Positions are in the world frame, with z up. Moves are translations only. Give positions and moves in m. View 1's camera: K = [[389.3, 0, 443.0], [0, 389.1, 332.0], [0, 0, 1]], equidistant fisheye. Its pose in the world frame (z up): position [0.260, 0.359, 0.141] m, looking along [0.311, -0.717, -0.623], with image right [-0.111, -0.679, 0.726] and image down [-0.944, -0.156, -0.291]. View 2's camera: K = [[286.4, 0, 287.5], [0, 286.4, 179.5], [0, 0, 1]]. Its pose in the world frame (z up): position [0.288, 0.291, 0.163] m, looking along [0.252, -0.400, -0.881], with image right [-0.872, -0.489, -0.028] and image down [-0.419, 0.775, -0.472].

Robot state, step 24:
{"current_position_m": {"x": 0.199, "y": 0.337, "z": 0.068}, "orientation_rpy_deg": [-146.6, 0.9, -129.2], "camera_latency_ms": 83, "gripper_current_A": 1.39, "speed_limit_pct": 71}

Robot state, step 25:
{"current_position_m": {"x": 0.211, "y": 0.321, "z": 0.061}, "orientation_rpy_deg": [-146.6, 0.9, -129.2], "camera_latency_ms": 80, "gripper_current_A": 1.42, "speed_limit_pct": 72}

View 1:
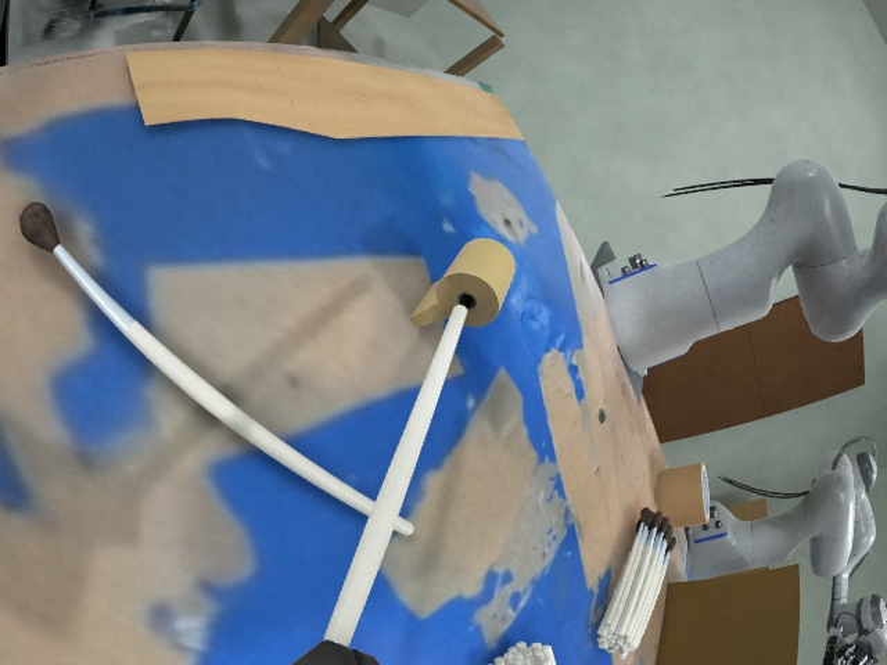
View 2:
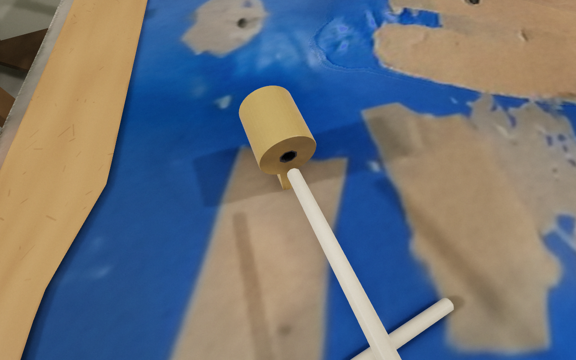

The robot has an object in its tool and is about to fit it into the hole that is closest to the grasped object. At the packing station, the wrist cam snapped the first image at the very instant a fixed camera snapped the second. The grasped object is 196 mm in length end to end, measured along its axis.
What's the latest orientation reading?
[-146.6, 0.9, -129.2]
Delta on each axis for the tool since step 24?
{"x": 0.012, "y": -0.016, "z": -0.007}
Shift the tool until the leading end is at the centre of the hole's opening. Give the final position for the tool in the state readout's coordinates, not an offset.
{"x": 0.217, "y": 0.314, "z": 0.060}
